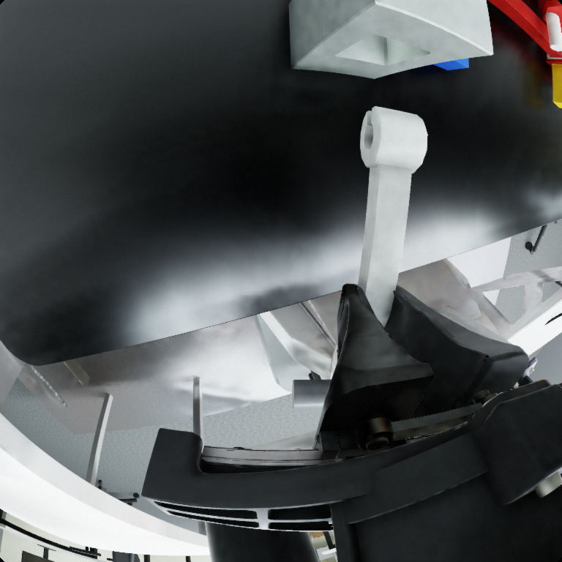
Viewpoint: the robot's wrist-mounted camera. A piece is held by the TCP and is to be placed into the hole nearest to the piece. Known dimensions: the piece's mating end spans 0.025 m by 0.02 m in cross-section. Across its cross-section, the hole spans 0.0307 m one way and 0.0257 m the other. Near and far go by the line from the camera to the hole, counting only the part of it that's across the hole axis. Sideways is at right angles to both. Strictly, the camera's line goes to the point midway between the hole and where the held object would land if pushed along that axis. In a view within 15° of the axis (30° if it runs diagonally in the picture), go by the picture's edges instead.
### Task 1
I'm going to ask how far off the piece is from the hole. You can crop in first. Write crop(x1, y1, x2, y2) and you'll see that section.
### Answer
crop(222, 0, 562, 340)
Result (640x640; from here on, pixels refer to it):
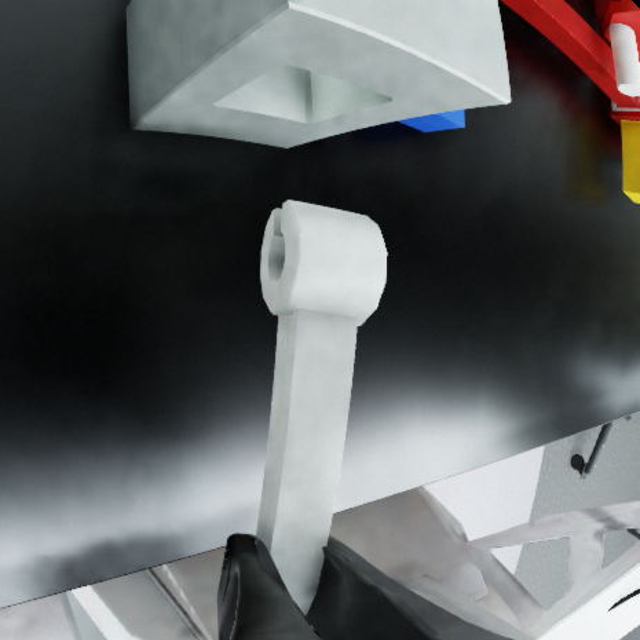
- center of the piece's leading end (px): (321, 211)
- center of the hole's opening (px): (299, 98)
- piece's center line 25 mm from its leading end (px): (316, 321)
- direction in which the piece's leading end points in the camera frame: [0.03, -0.93, -0.38]
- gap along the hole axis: 24.0 mm
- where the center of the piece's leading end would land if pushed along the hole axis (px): (319, 109)

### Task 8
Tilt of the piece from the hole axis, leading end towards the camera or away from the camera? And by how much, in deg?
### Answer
8 degrees away

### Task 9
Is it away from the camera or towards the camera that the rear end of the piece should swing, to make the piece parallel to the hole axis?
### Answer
away

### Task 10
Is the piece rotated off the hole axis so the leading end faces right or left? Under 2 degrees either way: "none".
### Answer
none

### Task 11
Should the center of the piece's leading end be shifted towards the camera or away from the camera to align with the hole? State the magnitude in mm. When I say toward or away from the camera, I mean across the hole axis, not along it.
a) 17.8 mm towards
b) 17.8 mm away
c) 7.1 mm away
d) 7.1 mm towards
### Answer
d

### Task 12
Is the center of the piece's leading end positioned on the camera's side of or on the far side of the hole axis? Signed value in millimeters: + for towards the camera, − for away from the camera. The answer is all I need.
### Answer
-7.1

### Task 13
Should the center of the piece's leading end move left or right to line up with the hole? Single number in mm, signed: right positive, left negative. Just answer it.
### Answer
-4.2

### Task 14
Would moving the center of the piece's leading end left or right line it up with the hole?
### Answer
left

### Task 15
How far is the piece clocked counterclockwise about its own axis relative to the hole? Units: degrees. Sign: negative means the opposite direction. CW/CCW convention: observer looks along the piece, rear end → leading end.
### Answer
+13
